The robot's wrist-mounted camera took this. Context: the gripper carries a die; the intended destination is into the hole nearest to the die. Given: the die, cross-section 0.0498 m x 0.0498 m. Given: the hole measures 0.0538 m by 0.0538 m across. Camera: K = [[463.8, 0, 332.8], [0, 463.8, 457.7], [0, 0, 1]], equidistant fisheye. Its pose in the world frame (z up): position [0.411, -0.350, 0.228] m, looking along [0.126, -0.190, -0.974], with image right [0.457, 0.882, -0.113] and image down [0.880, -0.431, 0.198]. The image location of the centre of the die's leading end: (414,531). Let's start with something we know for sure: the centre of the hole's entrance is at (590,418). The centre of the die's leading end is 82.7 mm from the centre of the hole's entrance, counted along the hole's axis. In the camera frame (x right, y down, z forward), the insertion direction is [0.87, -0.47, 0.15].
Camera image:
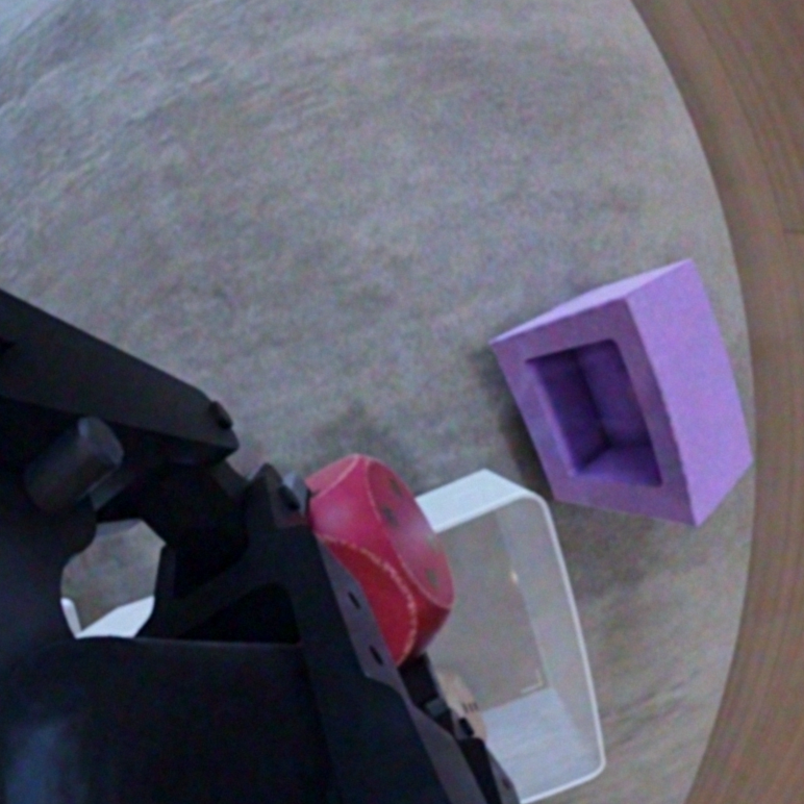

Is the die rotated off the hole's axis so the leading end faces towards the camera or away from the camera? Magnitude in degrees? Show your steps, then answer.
If it were straight, the die would be seen about 77° from end-on
It's seen about 105° from end-on
Its tail end leans 105 - 77 = 28° away from the camera, so its leading end points towards the camera
Answer: towards, 28°
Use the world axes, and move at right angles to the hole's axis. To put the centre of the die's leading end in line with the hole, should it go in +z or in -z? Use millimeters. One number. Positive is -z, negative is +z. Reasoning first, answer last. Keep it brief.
Move down in the image ≈ 0.4 mm, along [0.94, 0.12, 0.33]
Move away from the camera ≈ 16.6 mm, along [0.35, -0.32, -0.88]
z: 0.4 × 0.33 + 16.6 × -0.88 = -14.5 mm
Answer: 14.5
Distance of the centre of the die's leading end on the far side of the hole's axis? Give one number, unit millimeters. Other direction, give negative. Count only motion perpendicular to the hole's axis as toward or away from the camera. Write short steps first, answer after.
Leading end at (414,531), hole at (590,418)
Gap along the axis ≈ 82.7 mm
Pushed straight in, it lands at (613,399)
Its miss has a component of 29.4 px towards the camera
Scale that way ≈ 1.77 px/mm
Offset = 29.4 / 1.77 = 16.6 mm
Answer: -16.6
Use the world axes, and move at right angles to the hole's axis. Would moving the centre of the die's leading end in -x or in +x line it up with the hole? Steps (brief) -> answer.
Move down in the image ≈ 0.4 mm, along [0.94, 0.12, 0.33]
Move away from the camera ≈ 16.6 mm, along [0.35, -0.32, -0.88]
x: 0.4 × 0.94 + 16.6 × 0.35 = 6.2 mm
Answer: +x
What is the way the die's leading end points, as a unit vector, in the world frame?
[-0.13, 0.98, 0.12]
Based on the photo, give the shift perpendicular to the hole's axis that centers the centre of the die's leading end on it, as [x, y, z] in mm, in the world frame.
[6.2, -5.2, -14.5]
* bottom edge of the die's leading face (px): (457,609)
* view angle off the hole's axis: 51°
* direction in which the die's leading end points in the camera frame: [0.80, -0.51, -0.32]
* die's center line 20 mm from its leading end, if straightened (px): (350,569)
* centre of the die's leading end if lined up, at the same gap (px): (404,538)
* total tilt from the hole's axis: 28°
